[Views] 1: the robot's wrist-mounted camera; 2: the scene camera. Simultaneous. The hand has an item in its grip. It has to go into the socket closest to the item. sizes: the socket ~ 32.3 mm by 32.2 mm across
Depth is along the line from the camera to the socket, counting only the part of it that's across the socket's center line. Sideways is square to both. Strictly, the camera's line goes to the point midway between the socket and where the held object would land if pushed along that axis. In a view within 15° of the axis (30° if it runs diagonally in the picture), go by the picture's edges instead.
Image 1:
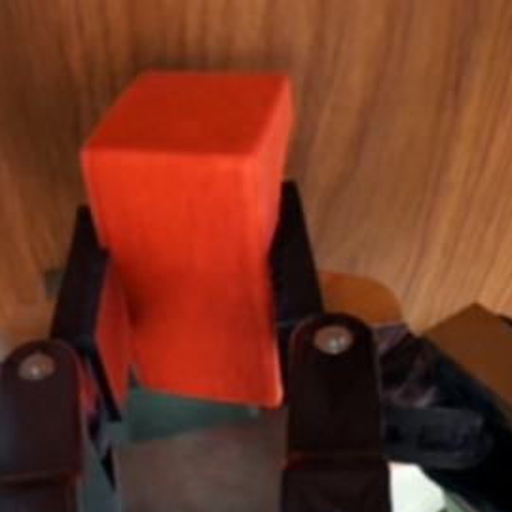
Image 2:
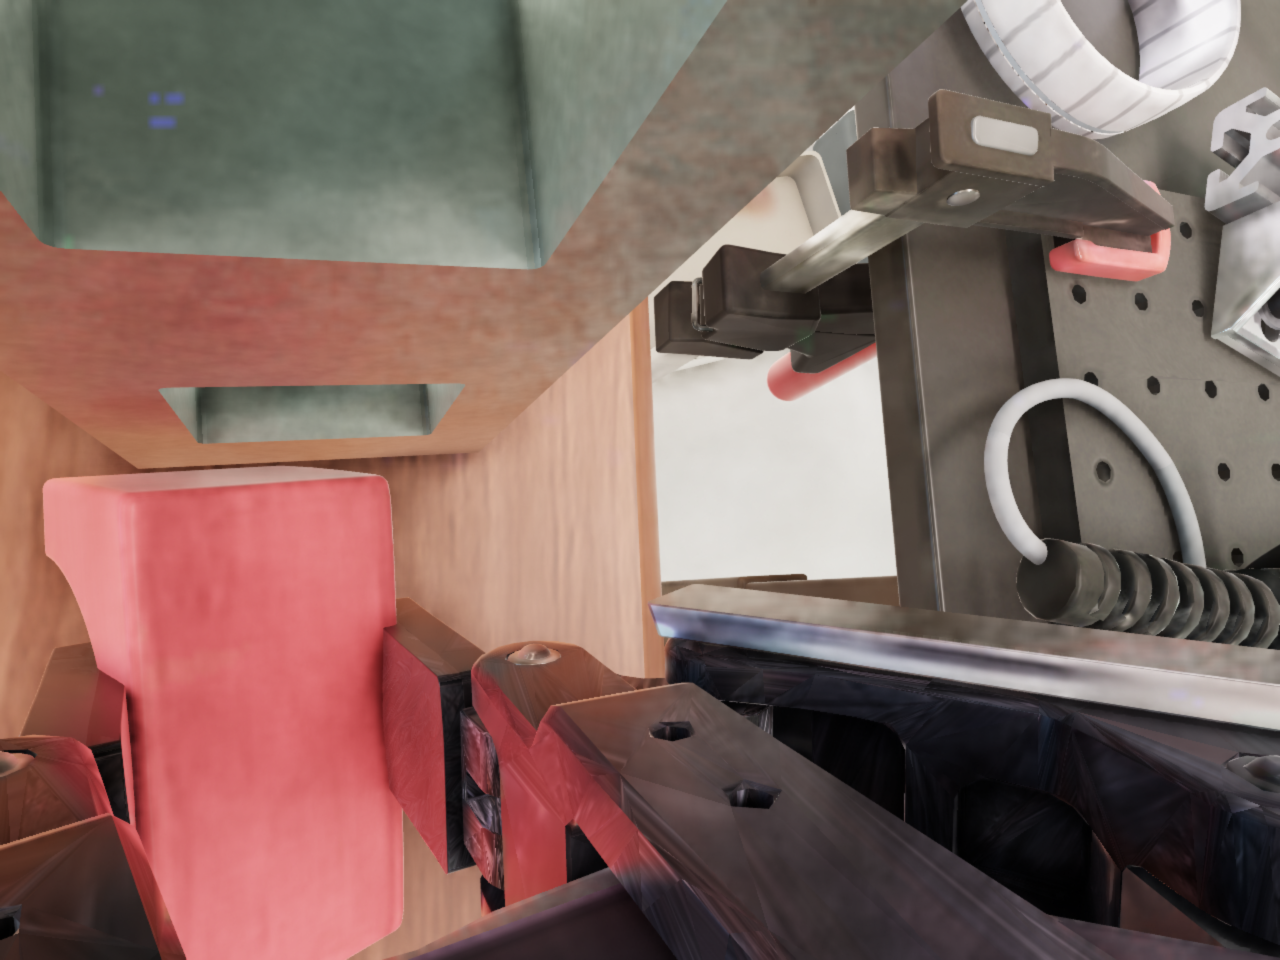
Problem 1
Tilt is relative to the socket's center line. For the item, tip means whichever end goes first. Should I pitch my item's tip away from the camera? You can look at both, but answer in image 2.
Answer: Yes.
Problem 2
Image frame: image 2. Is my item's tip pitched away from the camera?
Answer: No.
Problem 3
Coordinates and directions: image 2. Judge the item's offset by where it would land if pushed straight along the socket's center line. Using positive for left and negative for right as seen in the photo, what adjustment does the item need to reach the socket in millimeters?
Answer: -12.1 mm
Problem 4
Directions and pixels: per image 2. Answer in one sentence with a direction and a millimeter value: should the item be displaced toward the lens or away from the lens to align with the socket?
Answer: It should be displaced 1.9 mm away from the lens.
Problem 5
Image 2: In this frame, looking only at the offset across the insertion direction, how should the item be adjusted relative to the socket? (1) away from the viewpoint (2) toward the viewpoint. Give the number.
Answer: 1
